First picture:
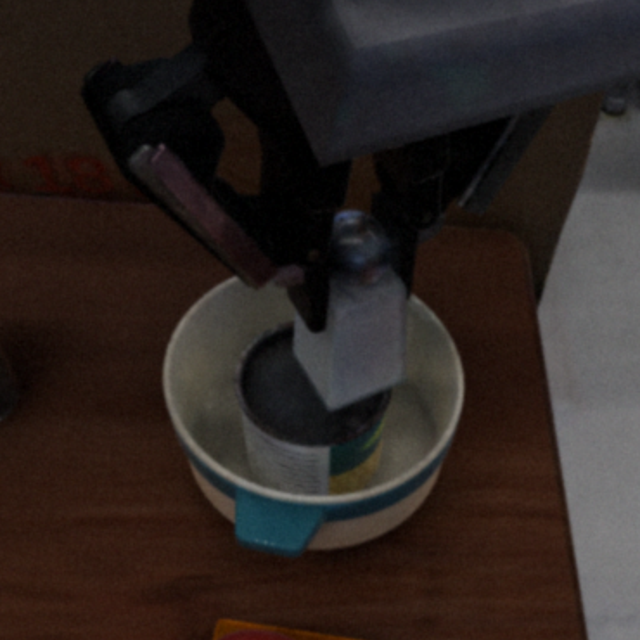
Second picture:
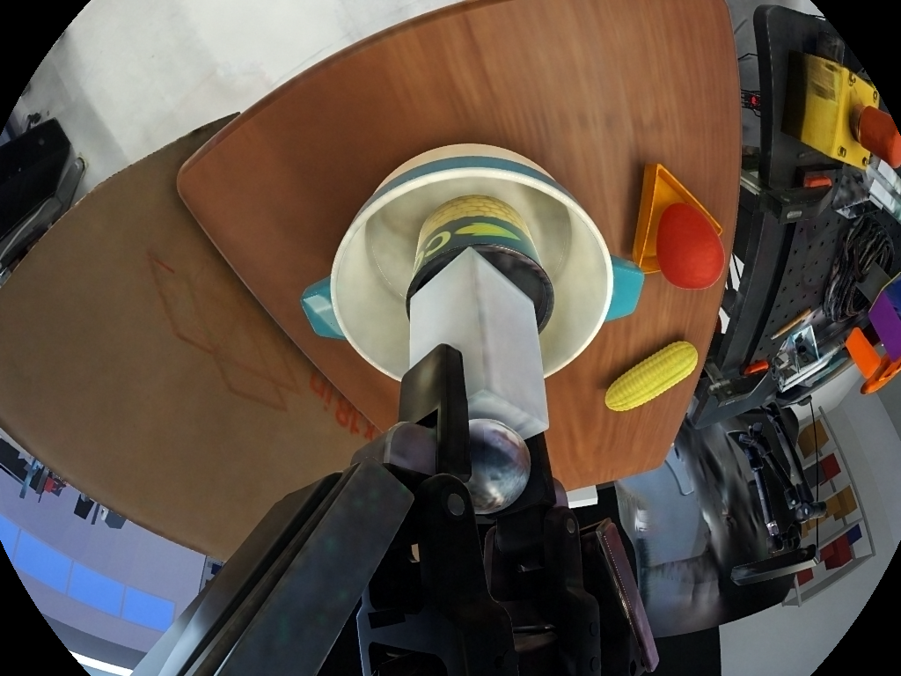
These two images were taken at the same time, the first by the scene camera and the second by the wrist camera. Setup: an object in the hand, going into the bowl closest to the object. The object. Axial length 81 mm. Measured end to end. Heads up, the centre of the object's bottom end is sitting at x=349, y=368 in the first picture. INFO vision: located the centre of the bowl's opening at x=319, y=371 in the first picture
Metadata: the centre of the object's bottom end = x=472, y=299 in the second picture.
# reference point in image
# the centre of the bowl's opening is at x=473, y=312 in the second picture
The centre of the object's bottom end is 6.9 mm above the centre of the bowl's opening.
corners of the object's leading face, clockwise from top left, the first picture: x=291, y=354, x=370, y=326, x=407, y=382, x=328, y=414
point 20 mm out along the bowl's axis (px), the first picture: x=319, y=341
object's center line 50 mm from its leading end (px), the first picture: x=352, y=285
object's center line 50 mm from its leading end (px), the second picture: x=479, y=410
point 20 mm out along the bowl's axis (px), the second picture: x=475, y=346
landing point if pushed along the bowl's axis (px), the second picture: x=471, y=288
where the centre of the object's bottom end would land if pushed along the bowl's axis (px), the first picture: x=349, y=378
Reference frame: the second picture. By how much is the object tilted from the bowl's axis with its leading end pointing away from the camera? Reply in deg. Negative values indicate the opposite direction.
-1
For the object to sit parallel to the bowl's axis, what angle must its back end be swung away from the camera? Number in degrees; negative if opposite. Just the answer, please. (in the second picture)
-1
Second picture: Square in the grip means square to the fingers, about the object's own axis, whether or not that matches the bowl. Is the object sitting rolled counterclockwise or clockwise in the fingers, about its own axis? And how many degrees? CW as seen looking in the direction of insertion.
0°
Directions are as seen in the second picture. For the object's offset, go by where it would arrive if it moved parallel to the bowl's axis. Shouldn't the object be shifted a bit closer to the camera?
No
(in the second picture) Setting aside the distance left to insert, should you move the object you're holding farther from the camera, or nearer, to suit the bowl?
Farther
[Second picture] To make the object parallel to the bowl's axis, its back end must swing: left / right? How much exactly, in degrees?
0°
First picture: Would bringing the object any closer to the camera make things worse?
Yes
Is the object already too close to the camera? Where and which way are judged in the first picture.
Yes
